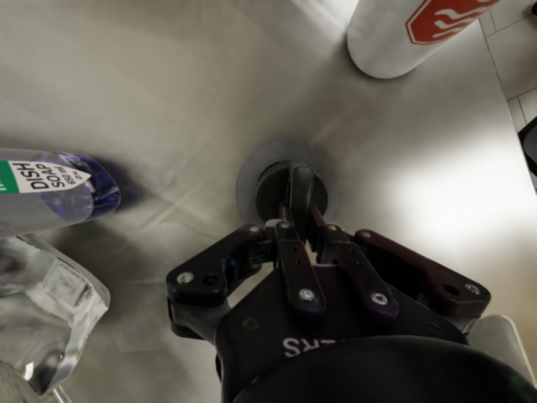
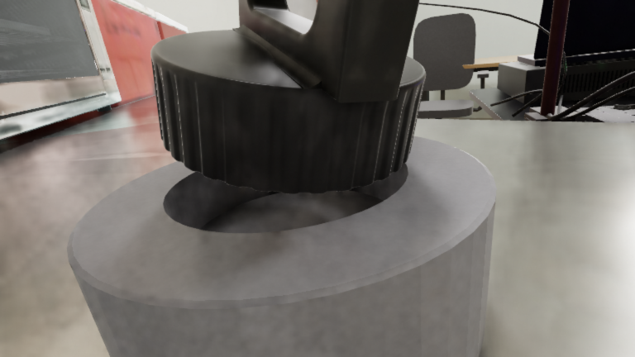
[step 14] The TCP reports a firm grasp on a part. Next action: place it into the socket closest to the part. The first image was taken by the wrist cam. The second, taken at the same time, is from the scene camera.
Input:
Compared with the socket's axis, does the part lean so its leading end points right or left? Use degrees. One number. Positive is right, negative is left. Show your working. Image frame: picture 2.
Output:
Leading end at (290, 130)
30 mm back along its center line: (295, 17)
If it were straight, that would be at (274, 17)
The difference has a component of 20.3 px right
At about 3.93 px/mm, that's 20.3 / 3.93 = 5.2 mm
Its rear end leans asin(5.2 / 30) = 10° that way, so its leading end points left
Answer: -10
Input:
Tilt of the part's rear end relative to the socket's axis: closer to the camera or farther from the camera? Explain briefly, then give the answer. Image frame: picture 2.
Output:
If it were straight, the part would be seen about 79° from end-on
It's seen about 67° from end-on
Its rear end leans 79 - 67 = 12° closer to the camera, so its leading end points farther from the camera
Answer: closer
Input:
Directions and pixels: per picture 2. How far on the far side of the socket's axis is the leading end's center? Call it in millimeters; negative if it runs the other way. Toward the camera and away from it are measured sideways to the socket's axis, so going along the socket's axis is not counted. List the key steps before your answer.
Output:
Leading end at (290, 130), socket at (287, 174)
Gap along the axis ≈ 13.0 mm
Pushed straight in, it lands at (296, 171)
Its miss has a component of 1.6 px farther from the camera
Scale that way ≈ 1.05 px/mm
Offset = 1.6 / 1.05 = 1.5 mm
Answer: 1.5
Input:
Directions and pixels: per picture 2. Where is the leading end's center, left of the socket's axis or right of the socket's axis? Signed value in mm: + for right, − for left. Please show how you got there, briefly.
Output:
Leading end at (290, 130), socket at (287, 174)
Gap along the axis ≈ 13.0 mm
Pushed straight in, it lands at (296, 171)
Its miss has a component of 9.1 px right
Scale that way ≈ 3.29 px/mm
Offset = 9.1 / 3.29 = 2.8 mm
Answer: 2.8
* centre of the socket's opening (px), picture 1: (286, 193)
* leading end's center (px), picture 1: (289, 194)
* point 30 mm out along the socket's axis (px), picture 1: (286, 197)
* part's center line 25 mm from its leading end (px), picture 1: (292, 204)
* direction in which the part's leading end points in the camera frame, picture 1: [-0.02, -0.40, 0.91]
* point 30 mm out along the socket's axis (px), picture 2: (271, 70)
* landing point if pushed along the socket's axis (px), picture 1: (289, 193)
